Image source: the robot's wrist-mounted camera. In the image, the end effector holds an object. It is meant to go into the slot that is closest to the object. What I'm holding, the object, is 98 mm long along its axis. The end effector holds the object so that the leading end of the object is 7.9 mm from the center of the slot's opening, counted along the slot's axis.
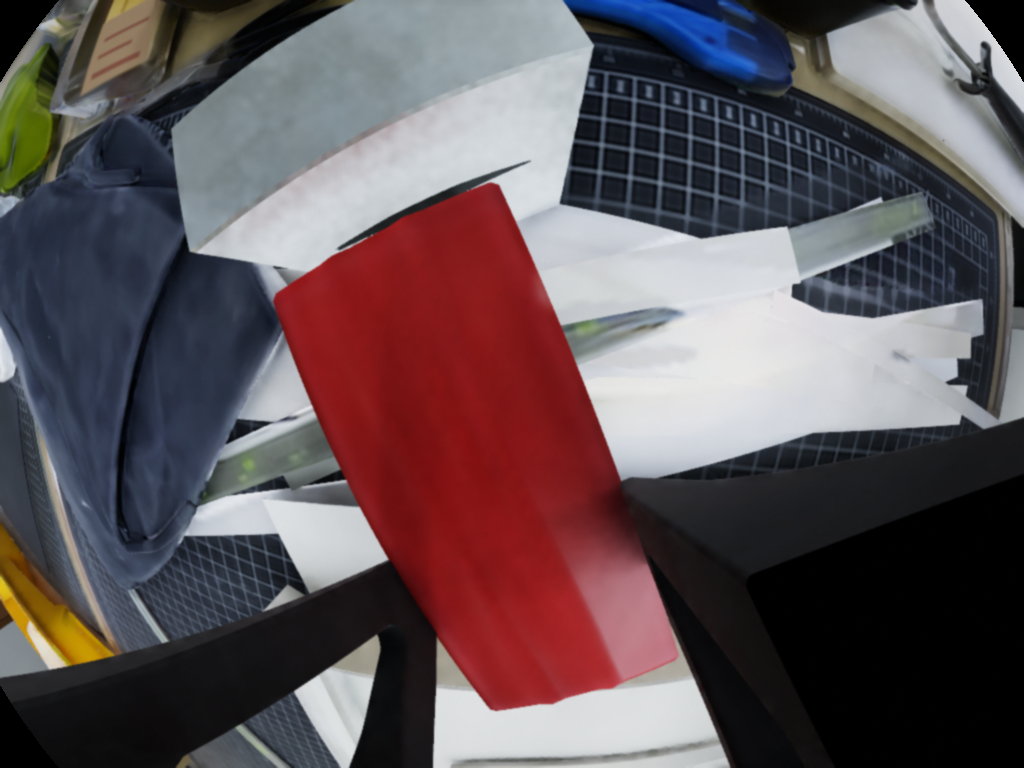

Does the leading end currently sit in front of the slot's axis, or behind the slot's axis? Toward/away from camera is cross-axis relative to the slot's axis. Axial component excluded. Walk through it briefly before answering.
Leading end at x=374, y=237, slot at x=429, y=202
Gap along the axis ≈ 7.9 mm
Pushed straight in, it lands at x=359, y=198
Its miss has a component of 30.7 px toward the viewer
Scale that way ≈ 2.02 px/mm
Offset = 30.7 / 2.02 = 15.2 mm
=> In front
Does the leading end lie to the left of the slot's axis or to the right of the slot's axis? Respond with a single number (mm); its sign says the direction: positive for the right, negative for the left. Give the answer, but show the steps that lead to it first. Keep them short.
Leading end at x=374, y=237, slot at x=429, y=202
Gap along the axis ≈ 7.9 mm
Pushed straight in, it lands at x=359, y=198
Its miss has a component of 62.7 px to the left
Scale that way ≈ 5.42 px/mm
Offset = 62.7 / 5.42 = 11.6 mm
=> -11.6
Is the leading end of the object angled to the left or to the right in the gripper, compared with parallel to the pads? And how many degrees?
0°
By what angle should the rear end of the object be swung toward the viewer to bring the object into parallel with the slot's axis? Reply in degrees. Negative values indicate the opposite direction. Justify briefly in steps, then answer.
Leading end at x=374, y=237
50 mm back along its center line: x=493, y=515
If it were straight, that would be at x=491, y=513
The difference has a component of 2.9 px toward the viewer
At about 2.3 px/mm, that's 2.9 / 2.3 = 1.3 mm
Its rear end leans asin(1.3 / 50) = 1° that way, so its leading end points away from the viewer
=> -1
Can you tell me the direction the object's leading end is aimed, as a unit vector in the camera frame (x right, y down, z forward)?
[-0.39, -0.92, -0.10]
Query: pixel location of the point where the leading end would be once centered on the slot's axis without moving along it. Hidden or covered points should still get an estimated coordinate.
x=442, y=236
